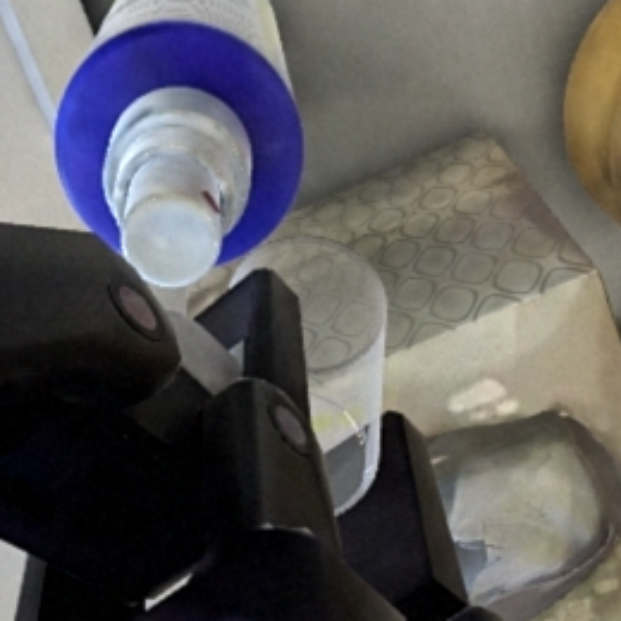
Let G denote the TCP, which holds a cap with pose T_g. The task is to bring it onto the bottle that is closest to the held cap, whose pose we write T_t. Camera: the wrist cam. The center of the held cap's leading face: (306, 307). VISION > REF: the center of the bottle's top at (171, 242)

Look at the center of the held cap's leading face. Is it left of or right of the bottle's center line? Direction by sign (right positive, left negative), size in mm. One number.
20.3

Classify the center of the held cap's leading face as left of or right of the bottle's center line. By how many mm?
20.3 mm right

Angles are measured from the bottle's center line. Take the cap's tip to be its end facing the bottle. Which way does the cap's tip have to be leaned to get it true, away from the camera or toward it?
Away

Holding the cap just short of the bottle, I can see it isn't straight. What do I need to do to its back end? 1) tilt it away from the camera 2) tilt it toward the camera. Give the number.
2

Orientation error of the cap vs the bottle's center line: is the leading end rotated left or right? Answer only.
Right

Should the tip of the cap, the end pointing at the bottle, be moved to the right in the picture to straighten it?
No

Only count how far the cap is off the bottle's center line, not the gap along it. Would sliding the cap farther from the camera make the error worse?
Yes

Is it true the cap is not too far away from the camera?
No

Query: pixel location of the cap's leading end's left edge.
(227, 304)

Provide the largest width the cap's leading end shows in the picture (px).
159

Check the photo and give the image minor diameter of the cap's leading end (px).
138

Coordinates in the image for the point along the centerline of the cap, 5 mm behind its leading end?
(304, 324)

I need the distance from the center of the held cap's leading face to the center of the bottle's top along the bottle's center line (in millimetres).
23.1

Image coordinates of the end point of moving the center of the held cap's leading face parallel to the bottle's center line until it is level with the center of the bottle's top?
(296, 252)

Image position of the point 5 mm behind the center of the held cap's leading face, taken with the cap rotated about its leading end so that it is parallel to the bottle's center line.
(309, 320)
